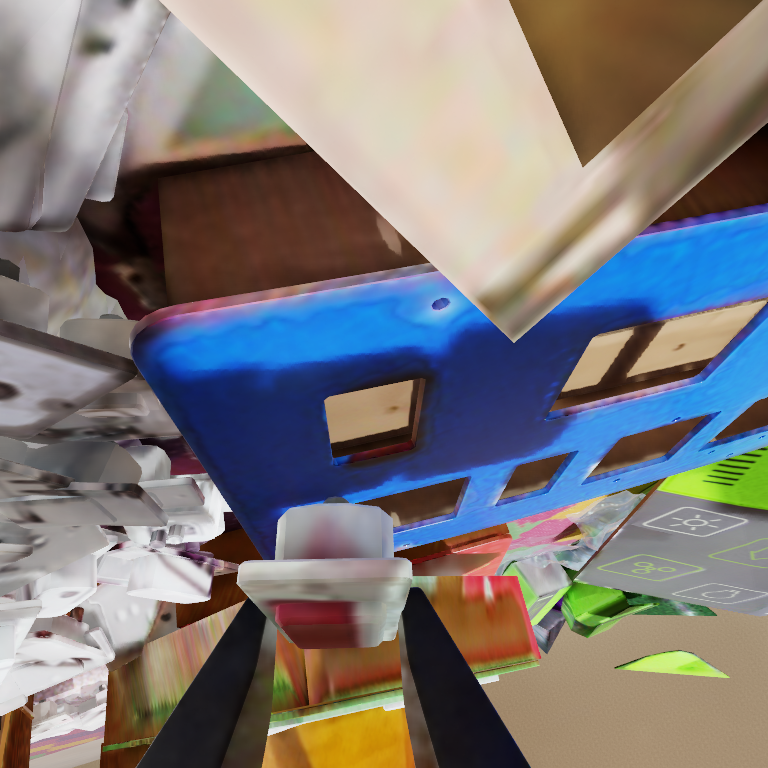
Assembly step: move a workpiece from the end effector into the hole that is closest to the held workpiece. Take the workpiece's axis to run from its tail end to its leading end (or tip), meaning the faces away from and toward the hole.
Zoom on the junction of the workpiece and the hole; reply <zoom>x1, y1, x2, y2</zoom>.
<zoom>110, 290, 540, 720</zoom>
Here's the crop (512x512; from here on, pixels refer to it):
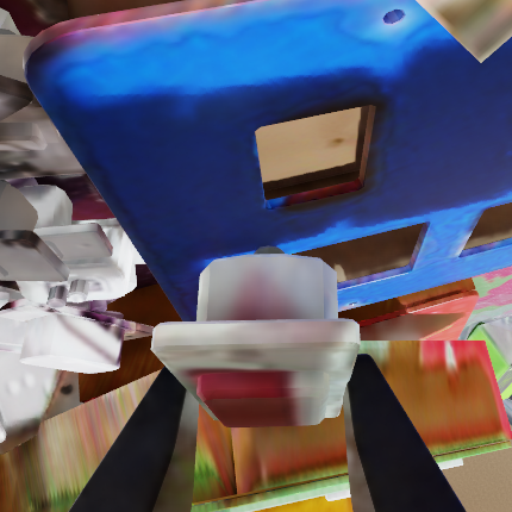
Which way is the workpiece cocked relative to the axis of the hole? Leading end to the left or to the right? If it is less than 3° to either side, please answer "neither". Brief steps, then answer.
Leading end at (271, 265)
20 mm back along its center line: (269, 400)
If it were straight, that would be at (300, 395)
The difference has a component of 30.2 px to the left
At about 6.97 px/mm, that's 30.2 / 6.97 = 4.3 mm
Its tail end leans asin(4.3 / 20) = 12° that way, so its leading end points to the right
Answer: Right
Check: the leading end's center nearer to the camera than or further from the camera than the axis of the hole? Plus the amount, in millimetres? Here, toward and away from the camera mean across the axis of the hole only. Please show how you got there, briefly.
Leading end at (271, 265), hole at (315, 162)
Gap along the axis ≈ 17.6 mm
Pushed straight in, it lands at (250, 169)
Its miss has a component of 8.5 px nearer to the camera
Scale that way ≈ 2.5 px/mm
Offset = 8.5 / 2.5 = 3.4 mm
Answer: 3.4 mm nearer
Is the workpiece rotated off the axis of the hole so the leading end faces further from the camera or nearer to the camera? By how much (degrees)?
2° further
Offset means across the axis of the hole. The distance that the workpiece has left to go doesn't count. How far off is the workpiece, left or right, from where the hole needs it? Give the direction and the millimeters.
11.5 mm left
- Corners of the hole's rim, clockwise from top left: (254, 128), (376, 103), (362, 187), (265, 209)
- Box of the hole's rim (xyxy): [254, 103, 376, 209]
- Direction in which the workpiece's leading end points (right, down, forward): [-0.03, -0.84, 0.54]
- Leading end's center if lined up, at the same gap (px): (340, 253)
